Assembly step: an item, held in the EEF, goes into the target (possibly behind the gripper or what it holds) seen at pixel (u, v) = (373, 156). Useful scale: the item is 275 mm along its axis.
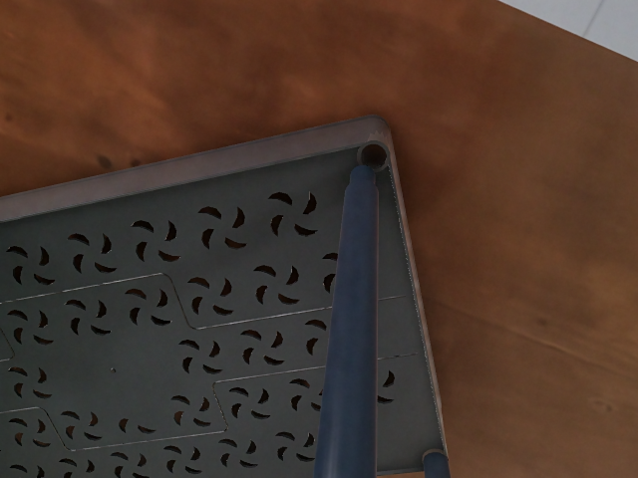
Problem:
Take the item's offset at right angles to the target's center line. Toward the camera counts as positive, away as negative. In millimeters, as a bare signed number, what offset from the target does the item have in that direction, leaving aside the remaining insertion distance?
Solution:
-9

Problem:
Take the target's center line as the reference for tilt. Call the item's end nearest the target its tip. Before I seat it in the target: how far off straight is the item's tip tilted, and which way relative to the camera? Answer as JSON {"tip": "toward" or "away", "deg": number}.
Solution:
{"tip": "toward", "deg": 10}

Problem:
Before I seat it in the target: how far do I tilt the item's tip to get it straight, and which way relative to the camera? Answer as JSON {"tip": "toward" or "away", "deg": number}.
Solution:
{"tip": "away", "deg": 10}

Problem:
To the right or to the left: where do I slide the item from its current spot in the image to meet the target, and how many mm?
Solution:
To the right, 5 mm
